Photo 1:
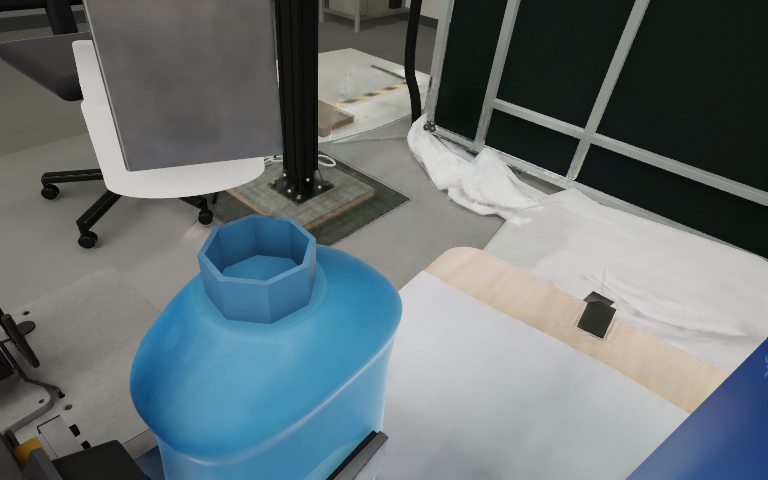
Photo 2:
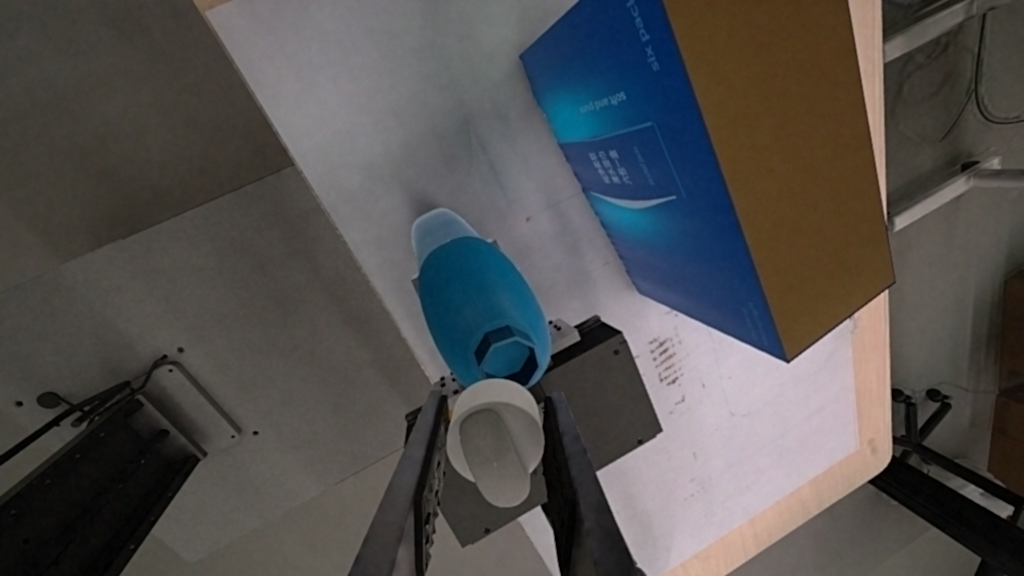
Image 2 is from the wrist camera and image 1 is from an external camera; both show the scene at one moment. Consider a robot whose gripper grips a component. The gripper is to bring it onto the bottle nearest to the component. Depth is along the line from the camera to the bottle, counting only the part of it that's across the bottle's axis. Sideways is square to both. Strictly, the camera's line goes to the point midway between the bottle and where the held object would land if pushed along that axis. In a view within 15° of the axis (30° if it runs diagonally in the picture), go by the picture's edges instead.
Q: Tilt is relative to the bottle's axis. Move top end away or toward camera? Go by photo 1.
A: toward
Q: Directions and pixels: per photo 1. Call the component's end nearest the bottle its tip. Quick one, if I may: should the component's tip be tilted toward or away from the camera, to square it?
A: Away
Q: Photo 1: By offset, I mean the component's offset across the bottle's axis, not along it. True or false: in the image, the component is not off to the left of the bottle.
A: False
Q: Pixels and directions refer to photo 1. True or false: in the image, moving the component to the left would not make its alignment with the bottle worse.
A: False
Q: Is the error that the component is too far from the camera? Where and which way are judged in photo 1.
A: Yes
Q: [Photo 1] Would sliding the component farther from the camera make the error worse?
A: Yes
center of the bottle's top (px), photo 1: [259, 246]
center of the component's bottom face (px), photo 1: [189, 172]
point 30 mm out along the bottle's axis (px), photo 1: [246, 124]
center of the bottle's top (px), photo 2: [511, 366]
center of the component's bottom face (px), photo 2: [495, 417]
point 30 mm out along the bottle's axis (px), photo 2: [535, 409]
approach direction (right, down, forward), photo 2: [-0.27, -0.28, 0.92]
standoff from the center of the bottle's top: 15.8 mm
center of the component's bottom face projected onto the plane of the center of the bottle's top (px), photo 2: [486, 393]
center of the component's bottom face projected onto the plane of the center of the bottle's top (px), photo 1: [201, 231]
